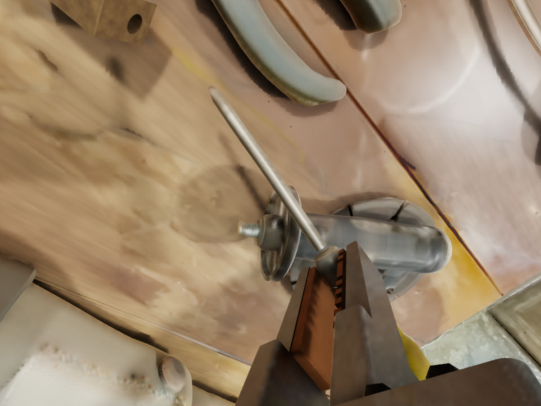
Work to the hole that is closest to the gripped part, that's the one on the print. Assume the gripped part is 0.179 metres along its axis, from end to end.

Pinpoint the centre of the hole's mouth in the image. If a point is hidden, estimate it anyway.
(134,24)

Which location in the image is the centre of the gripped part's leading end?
(210,86)

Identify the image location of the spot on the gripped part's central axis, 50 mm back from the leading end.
(288,201)

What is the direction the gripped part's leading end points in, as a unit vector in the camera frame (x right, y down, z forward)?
[-0.56, -0.83, 0.00]

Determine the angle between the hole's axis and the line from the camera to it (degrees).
53°

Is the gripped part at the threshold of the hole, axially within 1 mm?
No

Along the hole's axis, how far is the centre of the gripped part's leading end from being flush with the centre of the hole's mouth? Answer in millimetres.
32.9 mm

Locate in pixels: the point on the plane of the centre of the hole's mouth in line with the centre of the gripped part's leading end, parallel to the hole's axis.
(138,27)

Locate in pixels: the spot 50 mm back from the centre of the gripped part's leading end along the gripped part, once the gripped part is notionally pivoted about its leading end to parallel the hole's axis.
(317,174)

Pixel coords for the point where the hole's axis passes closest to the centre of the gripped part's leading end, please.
(208,84)

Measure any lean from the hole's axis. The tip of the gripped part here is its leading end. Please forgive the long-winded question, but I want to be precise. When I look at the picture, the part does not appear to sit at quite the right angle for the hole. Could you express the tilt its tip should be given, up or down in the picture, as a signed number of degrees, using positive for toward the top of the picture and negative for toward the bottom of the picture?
-16°

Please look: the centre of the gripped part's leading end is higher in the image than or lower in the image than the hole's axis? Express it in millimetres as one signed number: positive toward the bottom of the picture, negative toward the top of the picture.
0.0

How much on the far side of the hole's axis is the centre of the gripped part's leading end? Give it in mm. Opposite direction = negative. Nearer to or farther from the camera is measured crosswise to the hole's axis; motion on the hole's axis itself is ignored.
2.1

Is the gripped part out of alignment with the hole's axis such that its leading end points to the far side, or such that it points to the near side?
Far side

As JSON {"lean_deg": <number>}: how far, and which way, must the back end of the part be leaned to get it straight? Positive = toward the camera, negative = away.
{"lean_deg": -4}

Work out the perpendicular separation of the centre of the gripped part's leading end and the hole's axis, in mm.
2.1 mm
